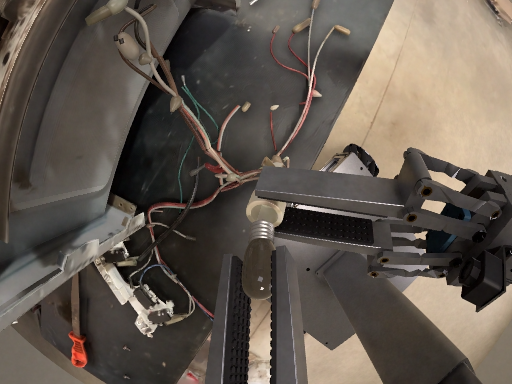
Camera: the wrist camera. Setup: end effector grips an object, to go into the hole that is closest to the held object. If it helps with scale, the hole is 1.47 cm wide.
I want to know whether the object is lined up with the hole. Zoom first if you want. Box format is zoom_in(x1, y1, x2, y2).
zoom_in(180, 180, 320, 320)
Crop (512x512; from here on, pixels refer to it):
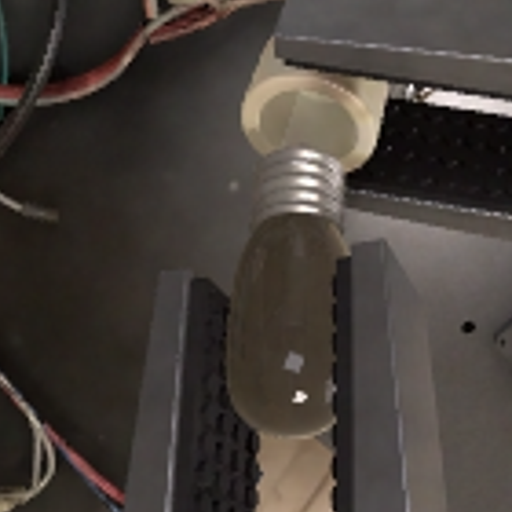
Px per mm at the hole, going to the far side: 4.6
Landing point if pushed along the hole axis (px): [303, 138]
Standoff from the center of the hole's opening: 0.0024 m
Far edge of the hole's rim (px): [296, 162]
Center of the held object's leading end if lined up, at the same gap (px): [303, 140]
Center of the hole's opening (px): [307, 130]
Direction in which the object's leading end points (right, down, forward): [0.05, -0.71, 0.70]
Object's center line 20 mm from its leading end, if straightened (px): [268, 247]
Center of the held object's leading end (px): [300, 148]

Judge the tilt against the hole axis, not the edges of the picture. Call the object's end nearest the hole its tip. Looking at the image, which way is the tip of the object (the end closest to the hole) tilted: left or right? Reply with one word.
left

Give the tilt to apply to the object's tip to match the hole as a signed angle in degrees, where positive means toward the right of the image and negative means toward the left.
+12°

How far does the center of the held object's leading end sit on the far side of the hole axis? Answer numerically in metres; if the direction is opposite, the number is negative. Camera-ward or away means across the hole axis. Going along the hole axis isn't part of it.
0.0019

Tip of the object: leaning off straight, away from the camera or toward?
Toward
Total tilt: 13°
